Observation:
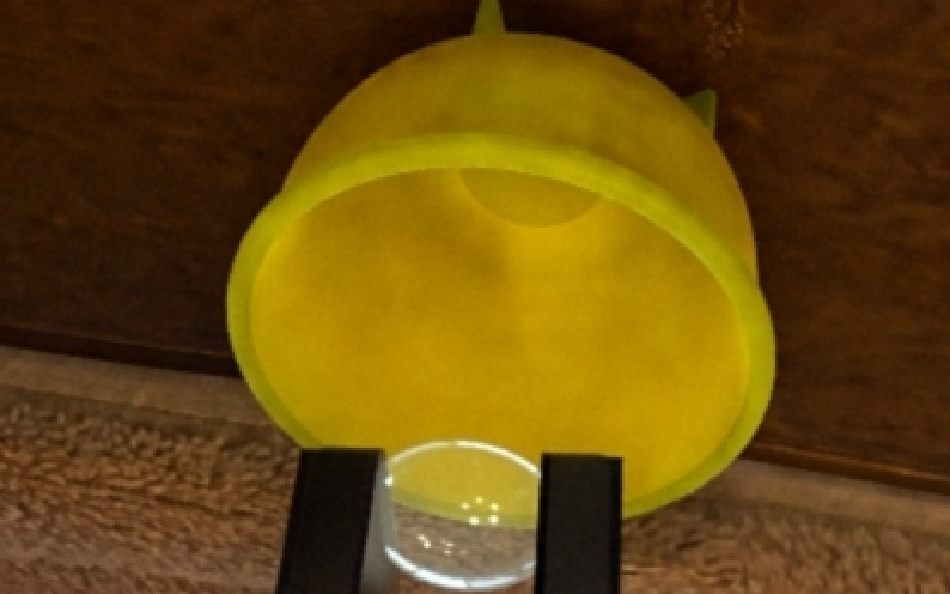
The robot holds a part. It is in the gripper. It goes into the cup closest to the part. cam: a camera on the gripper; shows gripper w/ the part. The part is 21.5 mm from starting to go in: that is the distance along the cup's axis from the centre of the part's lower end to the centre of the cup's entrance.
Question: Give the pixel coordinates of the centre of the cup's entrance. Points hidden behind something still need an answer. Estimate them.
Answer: (495, 366)

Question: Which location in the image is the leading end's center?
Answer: (466, 493)

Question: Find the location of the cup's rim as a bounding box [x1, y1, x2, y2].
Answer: [249, 169, 748, 517]

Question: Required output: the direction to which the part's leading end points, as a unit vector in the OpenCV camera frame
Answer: [0.06, -0.77, 0.64]

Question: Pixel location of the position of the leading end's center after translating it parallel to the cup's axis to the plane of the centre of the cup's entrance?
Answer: (497, 335)

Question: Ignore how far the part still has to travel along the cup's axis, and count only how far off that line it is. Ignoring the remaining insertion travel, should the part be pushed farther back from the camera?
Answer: Yes.

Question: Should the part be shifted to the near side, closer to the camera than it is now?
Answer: No

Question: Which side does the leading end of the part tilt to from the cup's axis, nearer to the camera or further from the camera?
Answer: Further

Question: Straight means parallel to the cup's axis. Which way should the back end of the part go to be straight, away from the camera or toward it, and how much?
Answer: Away from the camera, 3 degrees.
